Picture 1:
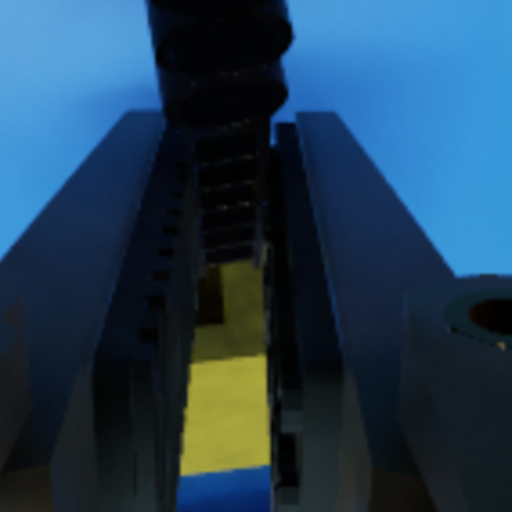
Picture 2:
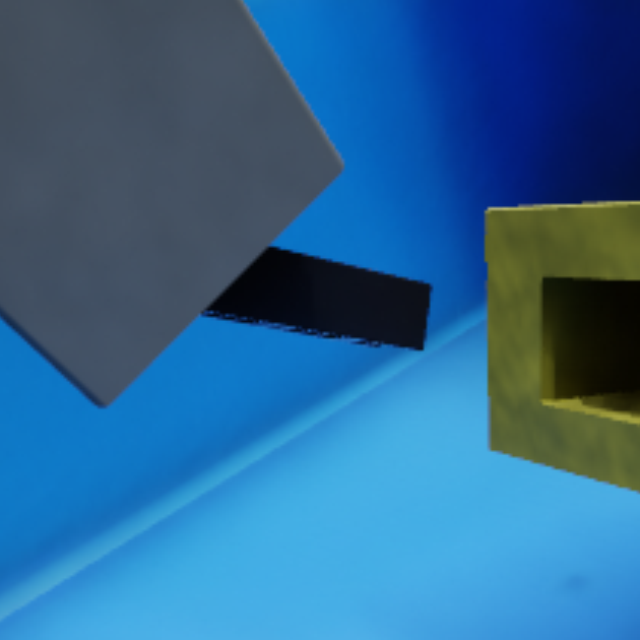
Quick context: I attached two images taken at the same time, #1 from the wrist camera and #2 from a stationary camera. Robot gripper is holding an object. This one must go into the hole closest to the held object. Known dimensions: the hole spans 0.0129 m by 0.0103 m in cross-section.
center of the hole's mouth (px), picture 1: (176,294)
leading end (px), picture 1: (226,255)
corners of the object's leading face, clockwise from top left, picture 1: (192,241), (254,231), (261,269), (199,279)
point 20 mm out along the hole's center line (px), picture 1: (163,210)
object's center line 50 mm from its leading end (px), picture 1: (220,52)
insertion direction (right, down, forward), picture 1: [0.03, 0.51, 0.86]
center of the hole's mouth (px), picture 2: (590,348)
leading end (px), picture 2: (402,317)
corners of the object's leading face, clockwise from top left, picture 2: (381,285), (432,283), (423,351), (374,347)
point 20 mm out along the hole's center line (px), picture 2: (368,372)
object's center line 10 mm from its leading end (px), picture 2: (282,292)
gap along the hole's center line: 13.2 mm
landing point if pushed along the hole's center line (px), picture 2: (538,306)
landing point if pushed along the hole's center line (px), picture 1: (229,306)
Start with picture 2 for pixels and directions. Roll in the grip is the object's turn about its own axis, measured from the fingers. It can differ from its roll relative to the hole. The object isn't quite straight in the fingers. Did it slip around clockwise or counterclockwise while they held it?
It slipped around counterclockwise, 10 degrees.
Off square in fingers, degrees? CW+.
-10°
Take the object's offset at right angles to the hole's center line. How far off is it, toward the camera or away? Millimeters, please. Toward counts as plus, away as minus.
-6.4 mm
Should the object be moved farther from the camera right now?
No
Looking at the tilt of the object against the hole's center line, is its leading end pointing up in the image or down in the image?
down
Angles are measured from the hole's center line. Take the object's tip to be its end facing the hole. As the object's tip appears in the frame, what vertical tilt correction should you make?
Tip tilted up
